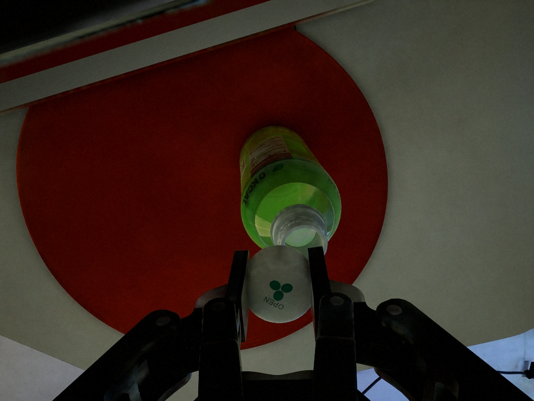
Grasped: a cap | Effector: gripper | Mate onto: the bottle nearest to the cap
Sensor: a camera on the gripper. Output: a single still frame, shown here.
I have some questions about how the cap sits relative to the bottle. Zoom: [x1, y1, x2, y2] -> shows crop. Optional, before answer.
[210, 170, 380, 340]
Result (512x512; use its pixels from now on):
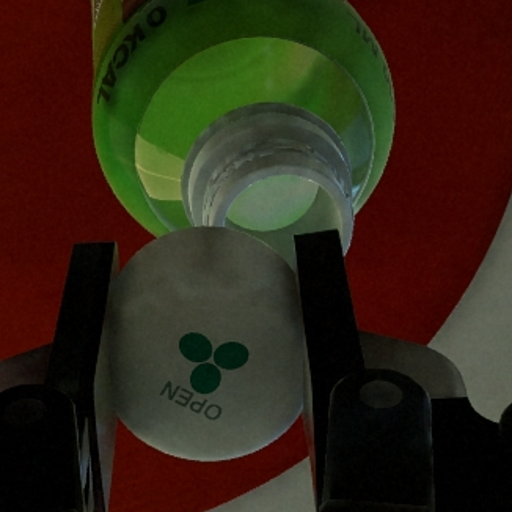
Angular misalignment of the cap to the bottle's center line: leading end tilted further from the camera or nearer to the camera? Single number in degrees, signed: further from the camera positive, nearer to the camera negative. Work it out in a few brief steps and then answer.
If it were straight, the cap would be seen about 30° from end-on
It's seen about 28° from end-on
Its rear end leans 30 - 28 = 2° nearer to the camera, so its leading end points further from the camera
=> 2
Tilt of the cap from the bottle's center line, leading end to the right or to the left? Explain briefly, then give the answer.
Leading end at (207,313)
10 mm back along its center line: (207,346)
If it were straight, that would be at (213,347)
The difference has a component of 5.5 px to the left
At about 6.93 px/mm, that's 5.5 / 6.93 = 0.8 mm
Its rear end leans asin(0.8 / 10) = 5° that way, so its leading end points to the right
=> Right
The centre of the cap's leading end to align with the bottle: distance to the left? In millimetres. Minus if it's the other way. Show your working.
Leading end at (207,313), bottle at (282,230)
Gap along the axis ≈ 27.8 mm
Pushed straight on, it lands at (192,234)
Its miss has a component of 87.7 px to the left
Scale that way ≈ 5.76 px/mm
Offset = 87.7 / 5.76 = 15.2 mm
=> -15.2
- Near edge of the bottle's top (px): (266,166)
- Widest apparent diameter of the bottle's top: 144 px
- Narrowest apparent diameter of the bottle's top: 128 px
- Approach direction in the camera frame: [-0.06, -0.32, 0.94]
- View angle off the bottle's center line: 27°
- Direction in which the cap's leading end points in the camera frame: [0.02, -0.31, 0.95]
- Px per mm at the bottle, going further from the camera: 5.2
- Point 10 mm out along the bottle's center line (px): (291,256)
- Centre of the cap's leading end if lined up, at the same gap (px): (309,309)
